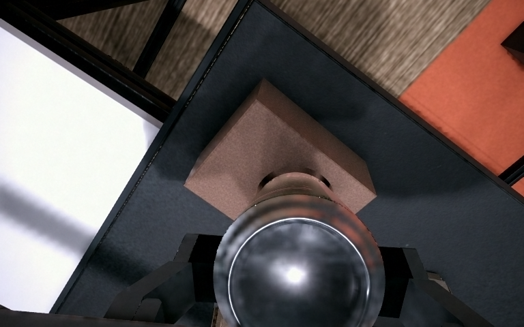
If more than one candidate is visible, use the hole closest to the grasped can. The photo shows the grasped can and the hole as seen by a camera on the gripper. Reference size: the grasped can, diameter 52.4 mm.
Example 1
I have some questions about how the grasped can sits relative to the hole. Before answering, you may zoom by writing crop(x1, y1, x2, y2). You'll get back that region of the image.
crop(160, 87, 400, 327)
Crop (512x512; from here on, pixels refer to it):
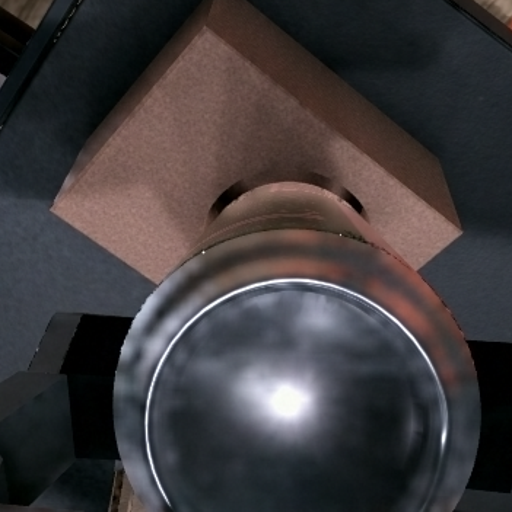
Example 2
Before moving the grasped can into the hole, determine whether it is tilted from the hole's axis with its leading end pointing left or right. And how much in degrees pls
0.4° left
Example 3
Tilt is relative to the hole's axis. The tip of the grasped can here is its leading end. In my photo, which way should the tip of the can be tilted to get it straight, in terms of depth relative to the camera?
Toward the camera
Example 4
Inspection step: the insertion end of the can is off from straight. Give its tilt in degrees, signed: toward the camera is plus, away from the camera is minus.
-26.1°
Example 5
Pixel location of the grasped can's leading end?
[288, 266]
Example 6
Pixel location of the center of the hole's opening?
[287, 244]
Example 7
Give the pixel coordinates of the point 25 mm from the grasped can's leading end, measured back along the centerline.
[289, 281]
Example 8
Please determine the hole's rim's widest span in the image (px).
172
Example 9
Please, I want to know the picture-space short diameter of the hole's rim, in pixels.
142
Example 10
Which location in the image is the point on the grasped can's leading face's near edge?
[290, 181]
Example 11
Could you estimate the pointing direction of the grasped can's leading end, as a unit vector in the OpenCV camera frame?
[0.08, -0.03, 1.00]
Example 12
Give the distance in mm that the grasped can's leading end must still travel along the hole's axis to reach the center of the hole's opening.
12.0 mm
